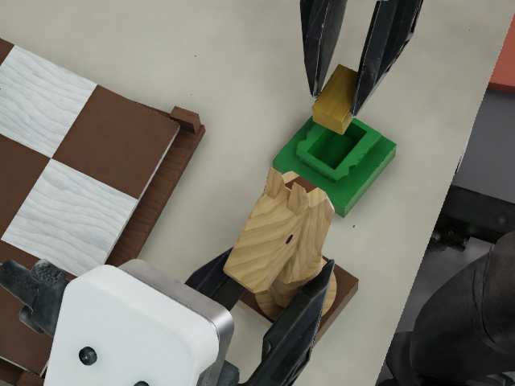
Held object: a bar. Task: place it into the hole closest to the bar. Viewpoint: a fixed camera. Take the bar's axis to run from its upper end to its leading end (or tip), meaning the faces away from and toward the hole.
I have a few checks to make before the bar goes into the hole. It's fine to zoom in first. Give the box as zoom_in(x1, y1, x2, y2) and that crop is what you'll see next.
zoom_in(230, 40, 400, 210)
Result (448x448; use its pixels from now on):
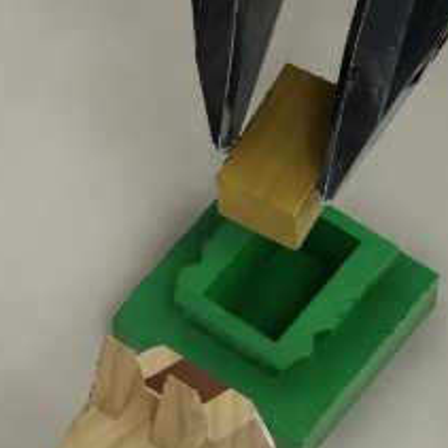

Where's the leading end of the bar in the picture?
(293, 174)

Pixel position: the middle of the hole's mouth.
(281, 268)

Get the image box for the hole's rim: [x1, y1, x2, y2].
[200, 195, 363, 343]

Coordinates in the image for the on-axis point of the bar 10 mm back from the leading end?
(291, 148)

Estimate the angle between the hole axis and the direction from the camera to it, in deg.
31

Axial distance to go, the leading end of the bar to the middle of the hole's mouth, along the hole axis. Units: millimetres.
32 mm

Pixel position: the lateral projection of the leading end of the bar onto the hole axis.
(283, 172)

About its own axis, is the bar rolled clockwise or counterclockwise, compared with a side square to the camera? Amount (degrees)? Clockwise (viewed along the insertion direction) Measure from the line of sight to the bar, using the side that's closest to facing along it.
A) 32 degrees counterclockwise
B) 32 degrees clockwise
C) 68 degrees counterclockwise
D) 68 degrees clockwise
B

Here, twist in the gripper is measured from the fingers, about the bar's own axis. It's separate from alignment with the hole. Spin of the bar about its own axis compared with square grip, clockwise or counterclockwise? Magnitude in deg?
8 degrees clockwise

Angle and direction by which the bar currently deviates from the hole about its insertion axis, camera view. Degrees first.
7° counterclockwise

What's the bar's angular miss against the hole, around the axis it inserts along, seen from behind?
7 degrees counterclockwise

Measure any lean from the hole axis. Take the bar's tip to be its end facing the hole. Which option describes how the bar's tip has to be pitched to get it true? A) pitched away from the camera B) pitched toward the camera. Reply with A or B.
B

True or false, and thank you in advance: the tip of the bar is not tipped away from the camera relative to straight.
False

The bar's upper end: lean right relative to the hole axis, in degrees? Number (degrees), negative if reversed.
-2
